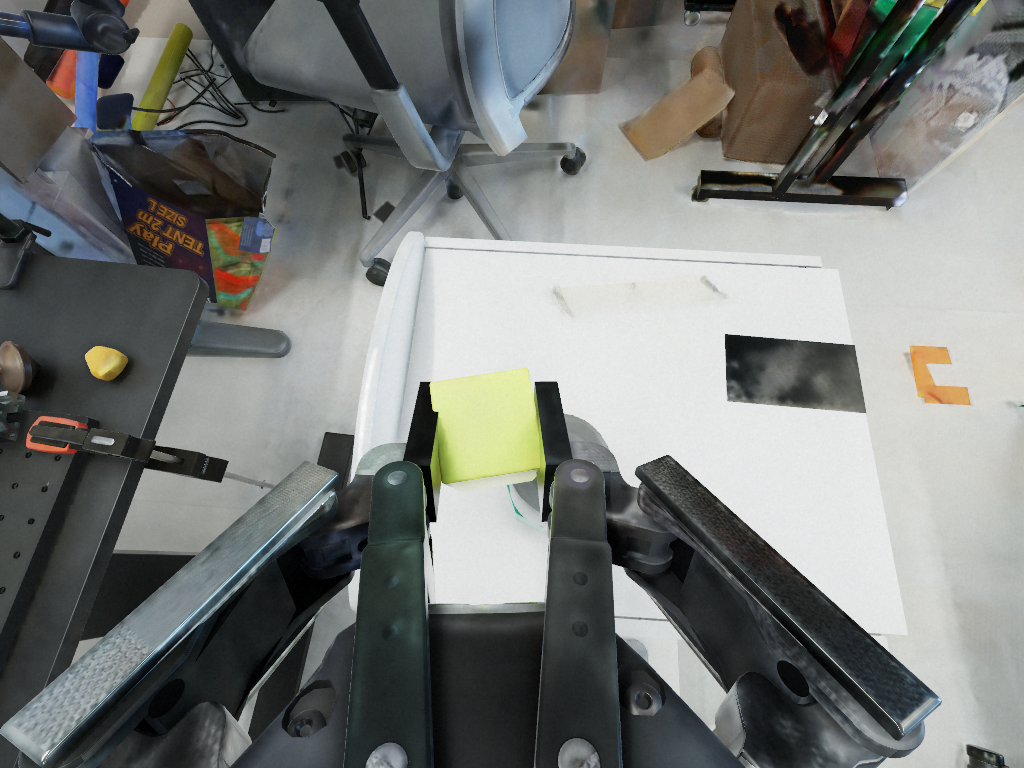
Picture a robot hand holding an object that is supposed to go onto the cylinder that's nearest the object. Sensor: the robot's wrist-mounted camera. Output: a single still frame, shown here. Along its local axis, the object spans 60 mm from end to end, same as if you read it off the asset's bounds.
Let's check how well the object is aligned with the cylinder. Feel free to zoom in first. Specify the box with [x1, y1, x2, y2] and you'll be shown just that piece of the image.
[310, 290, 700, 680]
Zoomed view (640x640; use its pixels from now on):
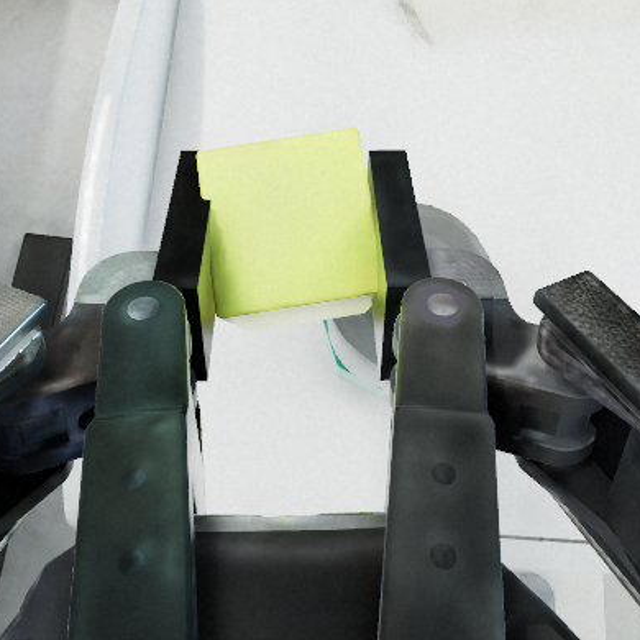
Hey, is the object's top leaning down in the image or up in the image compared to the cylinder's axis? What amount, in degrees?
5° down
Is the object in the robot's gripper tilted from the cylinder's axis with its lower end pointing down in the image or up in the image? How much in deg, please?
5° up
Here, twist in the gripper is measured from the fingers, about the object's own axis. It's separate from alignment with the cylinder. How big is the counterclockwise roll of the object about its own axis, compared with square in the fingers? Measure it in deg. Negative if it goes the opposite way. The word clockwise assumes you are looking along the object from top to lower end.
8
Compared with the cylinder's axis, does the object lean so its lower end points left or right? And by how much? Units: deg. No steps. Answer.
1° left
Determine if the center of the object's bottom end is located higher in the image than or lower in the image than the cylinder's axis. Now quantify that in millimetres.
4.7 mm higher
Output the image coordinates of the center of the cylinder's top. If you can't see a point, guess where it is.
(409, 287)
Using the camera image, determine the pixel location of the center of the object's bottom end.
(298, 261)
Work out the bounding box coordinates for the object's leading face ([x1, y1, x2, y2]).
[231, 194, 367, 332]
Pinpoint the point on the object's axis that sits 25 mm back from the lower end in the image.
(295, 247)
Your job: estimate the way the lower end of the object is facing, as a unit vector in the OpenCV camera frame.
[-0.01, 0.25, 0.97]
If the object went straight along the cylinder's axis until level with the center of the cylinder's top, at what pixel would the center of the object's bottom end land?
(299, 269)
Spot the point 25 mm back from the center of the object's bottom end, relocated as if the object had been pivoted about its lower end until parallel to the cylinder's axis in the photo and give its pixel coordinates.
(293, 236)
